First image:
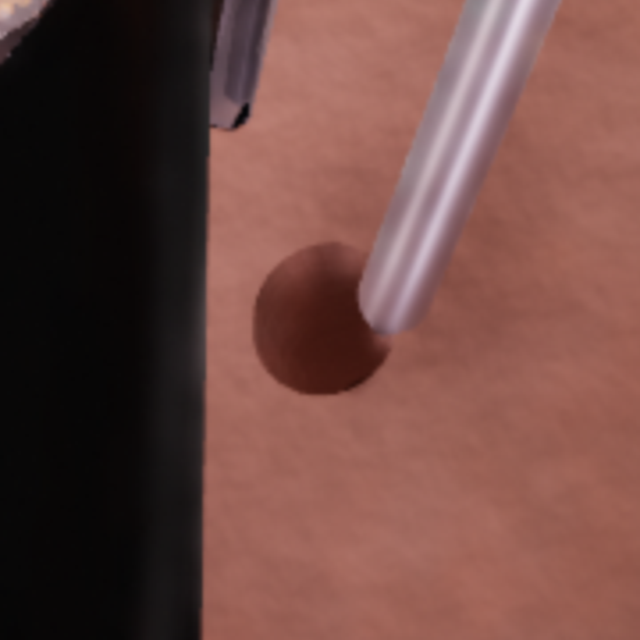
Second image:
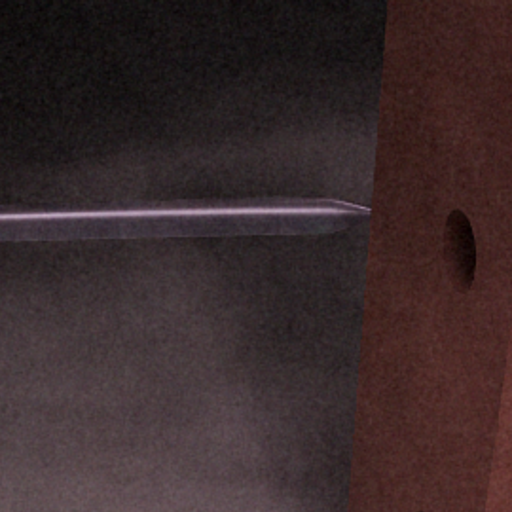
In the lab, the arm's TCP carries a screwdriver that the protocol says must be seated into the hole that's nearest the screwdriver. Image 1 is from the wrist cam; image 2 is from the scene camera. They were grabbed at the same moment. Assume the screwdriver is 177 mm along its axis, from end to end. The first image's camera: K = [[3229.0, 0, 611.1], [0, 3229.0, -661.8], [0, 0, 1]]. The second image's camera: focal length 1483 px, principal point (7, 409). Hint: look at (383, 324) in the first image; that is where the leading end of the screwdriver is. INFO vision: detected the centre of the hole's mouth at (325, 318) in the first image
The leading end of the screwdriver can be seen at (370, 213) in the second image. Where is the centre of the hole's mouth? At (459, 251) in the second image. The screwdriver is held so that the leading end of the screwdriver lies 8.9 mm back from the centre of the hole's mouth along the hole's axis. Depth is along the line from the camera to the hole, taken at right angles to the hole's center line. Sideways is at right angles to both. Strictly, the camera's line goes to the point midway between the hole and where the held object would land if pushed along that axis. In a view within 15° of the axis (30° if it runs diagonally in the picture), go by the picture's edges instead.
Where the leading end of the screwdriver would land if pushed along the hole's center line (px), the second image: (446, 204)
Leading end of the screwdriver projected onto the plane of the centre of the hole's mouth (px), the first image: (403, 370)
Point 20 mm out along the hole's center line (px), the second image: (287, 271)
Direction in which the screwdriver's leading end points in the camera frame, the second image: [0.98, -0.01, -0.20]
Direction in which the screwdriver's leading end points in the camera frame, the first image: [-0.20, 0.62, 0.76]

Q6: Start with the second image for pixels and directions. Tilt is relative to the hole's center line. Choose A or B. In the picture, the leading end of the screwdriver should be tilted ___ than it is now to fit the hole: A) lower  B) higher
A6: B

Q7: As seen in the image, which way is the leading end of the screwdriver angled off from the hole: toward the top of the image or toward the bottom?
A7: bottom
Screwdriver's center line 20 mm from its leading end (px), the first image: (437, 184)
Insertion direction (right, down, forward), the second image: [0.99, -0.12, 0.08]
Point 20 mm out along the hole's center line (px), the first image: (271, 206)

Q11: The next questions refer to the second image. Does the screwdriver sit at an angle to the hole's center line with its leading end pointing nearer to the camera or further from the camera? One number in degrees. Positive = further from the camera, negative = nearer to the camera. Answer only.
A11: -16

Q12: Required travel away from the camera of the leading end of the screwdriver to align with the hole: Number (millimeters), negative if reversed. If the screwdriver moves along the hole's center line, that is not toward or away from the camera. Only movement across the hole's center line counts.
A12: -2.7

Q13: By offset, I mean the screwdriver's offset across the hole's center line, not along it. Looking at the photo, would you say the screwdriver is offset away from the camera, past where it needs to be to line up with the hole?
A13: Yes
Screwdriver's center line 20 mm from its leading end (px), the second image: (194, 220)

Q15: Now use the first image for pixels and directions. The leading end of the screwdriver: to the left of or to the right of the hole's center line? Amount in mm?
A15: 3.0 mm right

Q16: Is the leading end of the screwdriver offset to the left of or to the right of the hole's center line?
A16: Right
